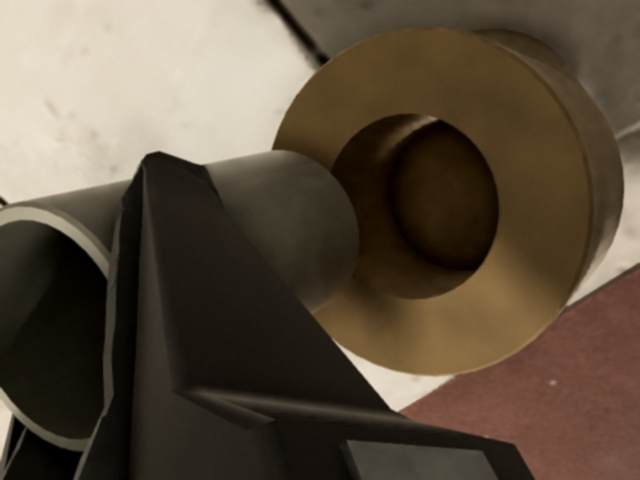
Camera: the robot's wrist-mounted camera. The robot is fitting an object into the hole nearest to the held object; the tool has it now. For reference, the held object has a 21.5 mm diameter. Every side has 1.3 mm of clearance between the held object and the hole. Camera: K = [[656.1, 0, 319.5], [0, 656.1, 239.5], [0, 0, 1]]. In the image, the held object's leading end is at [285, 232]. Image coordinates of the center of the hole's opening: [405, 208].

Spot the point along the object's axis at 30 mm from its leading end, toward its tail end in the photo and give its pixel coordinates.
[117, 302]

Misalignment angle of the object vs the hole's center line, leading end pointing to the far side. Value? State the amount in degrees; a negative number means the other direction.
1

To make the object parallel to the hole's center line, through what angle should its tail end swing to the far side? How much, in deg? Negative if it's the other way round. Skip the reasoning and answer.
1

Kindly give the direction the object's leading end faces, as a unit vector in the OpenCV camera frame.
[0.47, -0.22, 0.85]

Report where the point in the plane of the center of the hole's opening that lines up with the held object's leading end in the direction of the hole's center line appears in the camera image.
[315, 225]

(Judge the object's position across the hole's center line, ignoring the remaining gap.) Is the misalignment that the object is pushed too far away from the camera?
Yes

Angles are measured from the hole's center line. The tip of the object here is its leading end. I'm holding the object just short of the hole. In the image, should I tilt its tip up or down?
Down

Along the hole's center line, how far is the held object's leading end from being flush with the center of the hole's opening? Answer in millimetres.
7.6 mm

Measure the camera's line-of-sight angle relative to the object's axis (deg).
34 degrees

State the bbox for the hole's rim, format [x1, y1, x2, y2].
[325, 113, 498, 299]

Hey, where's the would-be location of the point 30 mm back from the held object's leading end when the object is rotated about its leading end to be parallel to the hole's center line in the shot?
[105, 274]

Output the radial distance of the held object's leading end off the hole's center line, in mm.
14.1 mm
